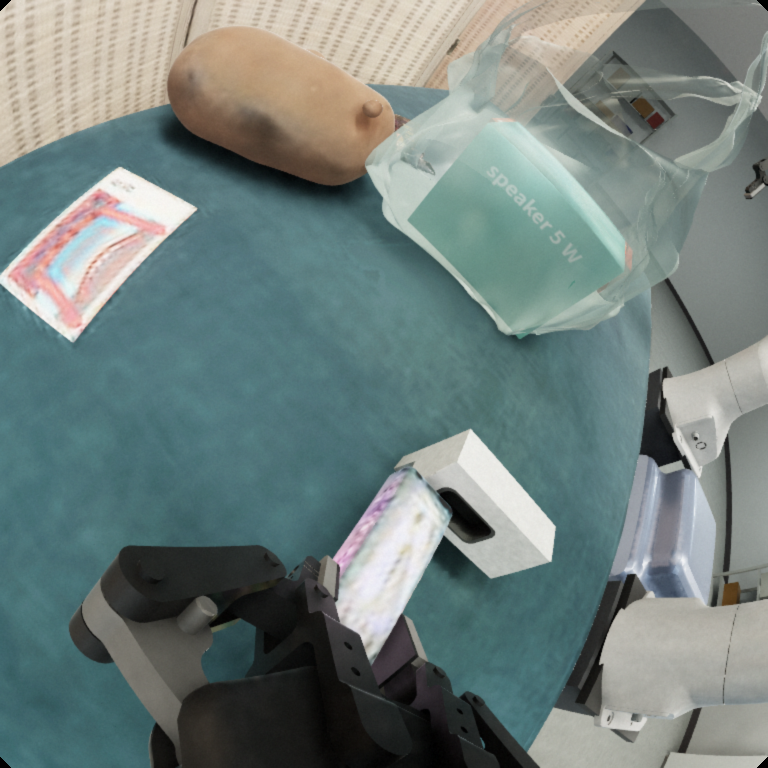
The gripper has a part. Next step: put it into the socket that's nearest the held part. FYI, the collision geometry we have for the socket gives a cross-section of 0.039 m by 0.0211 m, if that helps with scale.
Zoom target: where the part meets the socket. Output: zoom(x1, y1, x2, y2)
zoom(270, 360, 540, 630)
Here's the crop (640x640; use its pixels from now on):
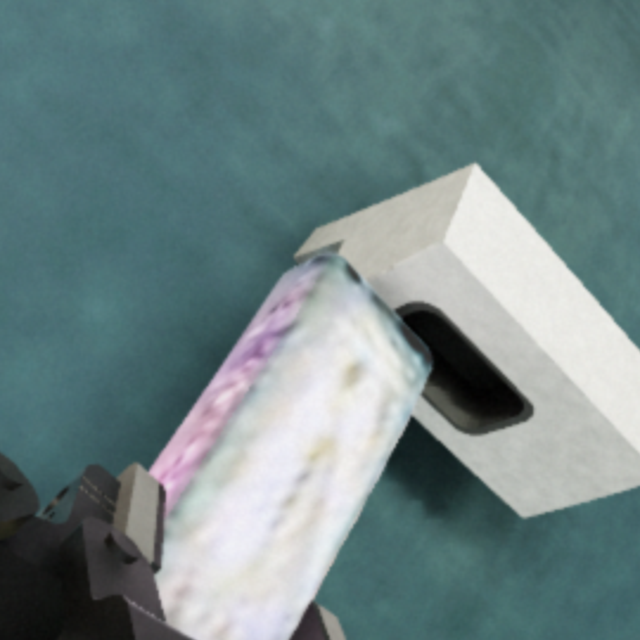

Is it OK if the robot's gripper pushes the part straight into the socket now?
Not yet. Tilt the part's back end 2° towards the camera, pivoting on its leading end. Shift the part 24.0 mm right and 10.9 mm away from the camera. Then guide it straight in.

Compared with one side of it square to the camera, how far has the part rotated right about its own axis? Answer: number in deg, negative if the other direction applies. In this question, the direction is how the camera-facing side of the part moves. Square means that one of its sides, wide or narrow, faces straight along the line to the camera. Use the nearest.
27

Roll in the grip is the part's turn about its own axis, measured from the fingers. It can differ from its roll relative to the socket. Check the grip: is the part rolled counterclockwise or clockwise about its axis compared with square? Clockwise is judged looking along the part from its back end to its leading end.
Clockwise

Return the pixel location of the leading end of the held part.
(363, 309)

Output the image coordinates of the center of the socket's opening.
(448, 373)

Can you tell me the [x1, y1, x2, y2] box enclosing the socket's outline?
[363, 304, 532, 433]

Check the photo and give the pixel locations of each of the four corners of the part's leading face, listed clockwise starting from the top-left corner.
(290, 268), (338, 243), (438, 349), (387, 368)

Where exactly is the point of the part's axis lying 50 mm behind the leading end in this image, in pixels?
(264, 481)

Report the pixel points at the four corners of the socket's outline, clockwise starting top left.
(363, 334), (429, 304), (532, 410), (465, 433)

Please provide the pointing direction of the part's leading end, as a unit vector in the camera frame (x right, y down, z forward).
[0.44, -0.47, 0.76]

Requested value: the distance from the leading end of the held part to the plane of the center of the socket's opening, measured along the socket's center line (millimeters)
1.4 mm

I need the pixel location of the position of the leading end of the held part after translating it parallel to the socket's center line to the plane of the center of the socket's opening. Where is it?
(365, 305)
